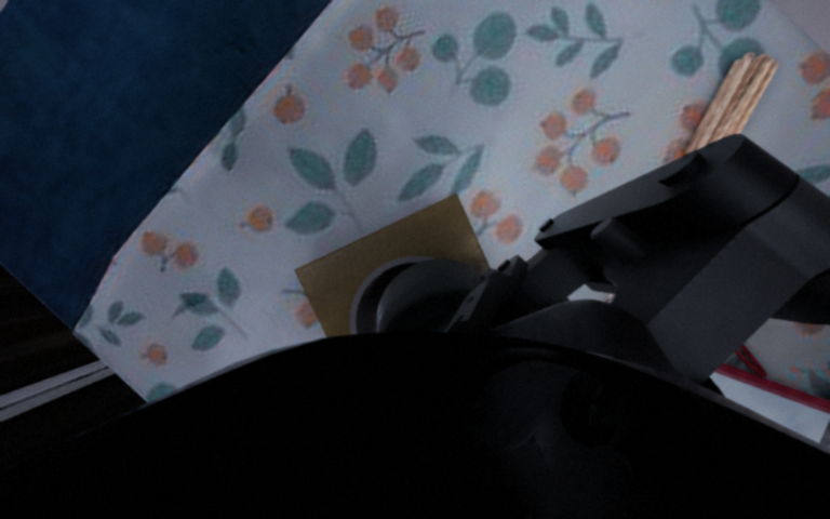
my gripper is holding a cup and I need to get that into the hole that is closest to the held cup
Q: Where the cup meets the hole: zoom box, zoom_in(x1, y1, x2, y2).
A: zoom_in(340, 190, 640, 490)
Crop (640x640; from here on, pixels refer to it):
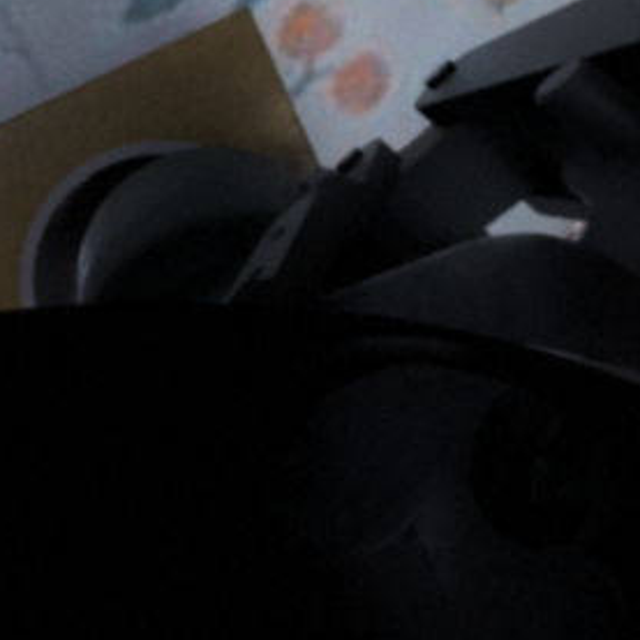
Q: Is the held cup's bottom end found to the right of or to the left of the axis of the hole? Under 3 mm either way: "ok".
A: right
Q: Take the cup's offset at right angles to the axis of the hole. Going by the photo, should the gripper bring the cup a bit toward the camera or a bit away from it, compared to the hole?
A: A bit away from the camera, 4 mm.
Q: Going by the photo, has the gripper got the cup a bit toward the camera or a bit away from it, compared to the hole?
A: A bit toward the camera, 4 mm.
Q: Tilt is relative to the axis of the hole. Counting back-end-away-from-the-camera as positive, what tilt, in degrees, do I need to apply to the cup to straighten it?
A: -4 degrees
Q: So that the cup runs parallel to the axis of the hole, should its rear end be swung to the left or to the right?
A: left
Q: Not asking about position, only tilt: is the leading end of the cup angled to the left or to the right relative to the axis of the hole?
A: left
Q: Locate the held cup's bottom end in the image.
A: (213, 279)
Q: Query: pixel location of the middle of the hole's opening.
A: (162, 285)
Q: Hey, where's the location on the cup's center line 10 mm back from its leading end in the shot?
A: (217, 294)
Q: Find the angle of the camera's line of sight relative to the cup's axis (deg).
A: 23
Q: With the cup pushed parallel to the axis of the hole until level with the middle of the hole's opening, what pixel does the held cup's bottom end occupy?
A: (212, 274)
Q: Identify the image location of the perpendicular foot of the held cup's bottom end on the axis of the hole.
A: (161, 291)
